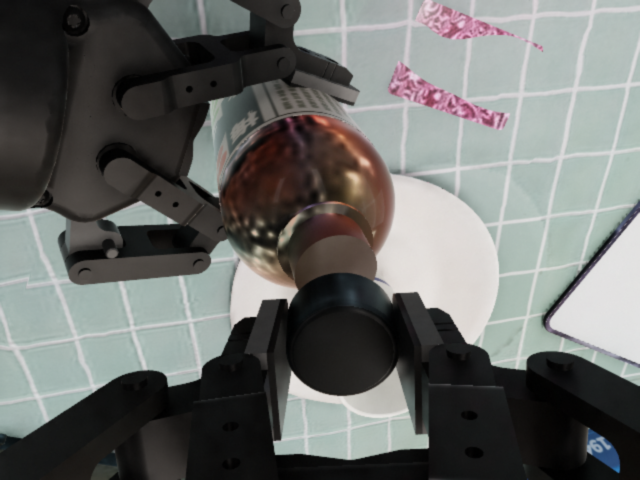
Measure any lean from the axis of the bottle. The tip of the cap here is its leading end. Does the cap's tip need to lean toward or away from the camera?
It needs to lean toward the camera.

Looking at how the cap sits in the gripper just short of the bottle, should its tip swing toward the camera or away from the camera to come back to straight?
Its tip should swing 8° toward the camera.

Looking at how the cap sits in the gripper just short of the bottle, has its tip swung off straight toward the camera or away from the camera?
Its tip has swung 8° away from the camera.

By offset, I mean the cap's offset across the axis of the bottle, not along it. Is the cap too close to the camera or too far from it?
Too far

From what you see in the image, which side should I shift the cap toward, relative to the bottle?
The right

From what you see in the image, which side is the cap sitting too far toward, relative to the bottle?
The left

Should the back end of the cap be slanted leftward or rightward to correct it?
It should be slanted rightward.

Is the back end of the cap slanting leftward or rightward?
It slants leftward.
